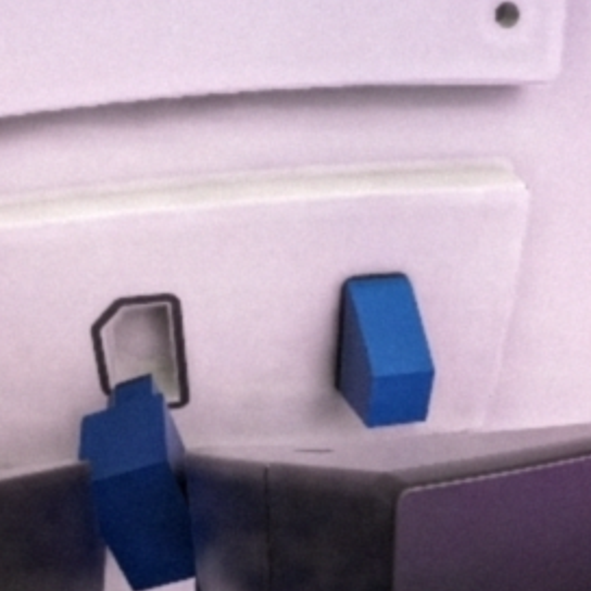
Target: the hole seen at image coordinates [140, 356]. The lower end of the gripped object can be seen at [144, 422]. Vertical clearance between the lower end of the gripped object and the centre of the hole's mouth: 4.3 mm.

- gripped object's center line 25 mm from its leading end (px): [149, 527]
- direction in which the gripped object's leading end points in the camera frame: [-0.05, -0.45, 0.89]
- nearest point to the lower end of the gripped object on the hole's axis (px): [140, 373]
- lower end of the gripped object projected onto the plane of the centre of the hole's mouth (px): [144, 404]
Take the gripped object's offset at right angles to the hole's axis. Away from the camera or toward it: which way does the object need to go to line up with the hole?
toward
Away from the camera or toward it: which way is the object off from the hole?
away
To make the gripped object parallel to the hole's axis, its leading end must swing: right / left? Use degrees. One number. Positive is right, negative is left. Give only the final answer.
1
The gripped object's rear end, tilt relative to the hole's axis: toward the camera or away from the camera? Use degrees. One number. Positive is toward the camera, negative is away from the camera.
8
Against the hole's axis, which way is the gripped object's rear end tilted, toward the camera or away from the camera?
toward
